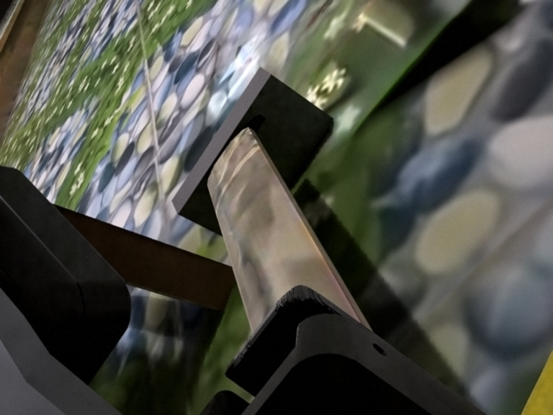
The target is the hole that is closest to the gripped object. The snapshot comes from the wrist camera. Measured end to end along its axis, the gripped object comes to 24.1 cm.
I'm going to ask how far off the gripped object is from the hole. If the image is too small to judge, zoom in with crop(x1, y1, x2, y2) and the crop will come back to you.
crop(140, 60, 380, 300)
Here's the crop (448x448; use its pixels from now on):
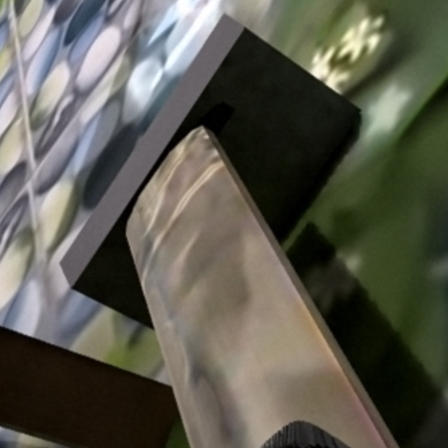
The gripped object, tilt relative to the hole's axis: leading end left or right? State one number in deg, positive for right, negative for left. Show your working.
Leading end at (164, 180)
50 mm back along its center line: (187, 236)
If it were straight, that would be at (206, 235)
The difference has a component of 19.0 px left
At about 3.18 px/mm, that's 19.0 / 3.18 = 6.0 mm
Its rear end leans asin(6.0 / 50) = 7° that way, so its leading end points right
Answer: 7
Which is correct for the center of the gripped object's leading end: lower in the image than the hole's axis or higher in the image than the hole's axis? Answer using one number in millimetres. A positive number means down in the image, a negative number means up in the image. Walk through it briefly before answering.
Leading end at (164, 180), hole at (185, 159)
Gap along the axis ≈ 4.1 mm
Pushed straight in, it lands at (161, 176)
Its miss has a component of 14.3 px down in the image
Scale that way ≈ 2.73 px/mm
Offset = 14.3 / 2.73 = 5.2 mm
Answer: 5.2
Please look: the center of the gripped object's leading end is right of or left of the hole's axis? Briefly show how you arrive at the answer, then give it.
Leading end at (164, 180), hole at (185, 159)
Gap along the axis ≈ 4.1 mm
Pushed straight in, it lands at (161, 176)
Its miss has a component of 25.1 px left
Scale that way ≈ 2.8 px/mm
Offset = 25.1 / 2.8 = 9.0 mm
Answer: Left
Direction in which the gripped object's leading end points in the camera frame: [-0.21, -0.41, 0.89]
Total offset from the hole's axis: 10.4 mm
